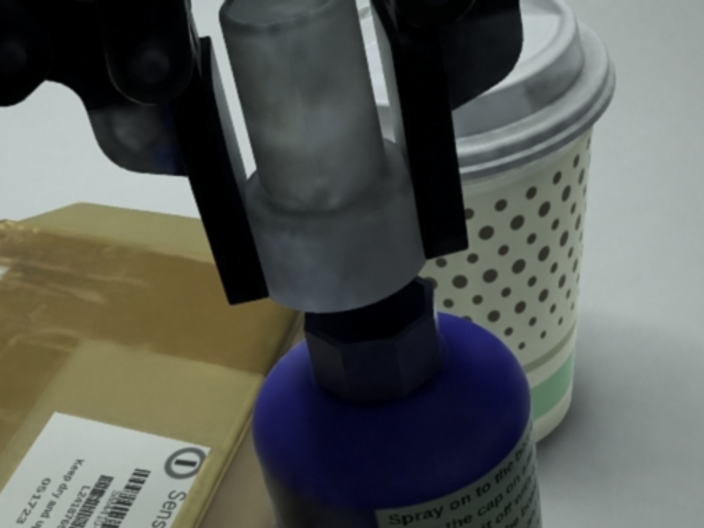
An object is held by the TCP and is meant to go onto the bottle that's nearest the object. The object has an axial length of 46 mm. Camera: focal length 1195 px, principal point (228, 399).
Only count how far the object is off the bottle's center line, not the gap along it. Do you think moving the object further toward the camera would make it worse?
Yes

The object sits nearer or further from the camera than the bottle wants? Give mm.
Nearer, 1.0 mm.

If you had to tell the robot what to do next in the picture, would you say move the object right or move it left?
I'd say move it right.

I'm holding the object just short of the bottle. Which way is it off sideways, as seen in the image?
Left.

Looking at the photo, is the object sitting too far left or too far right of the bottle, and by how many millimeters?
Too far left, 2.5 mm
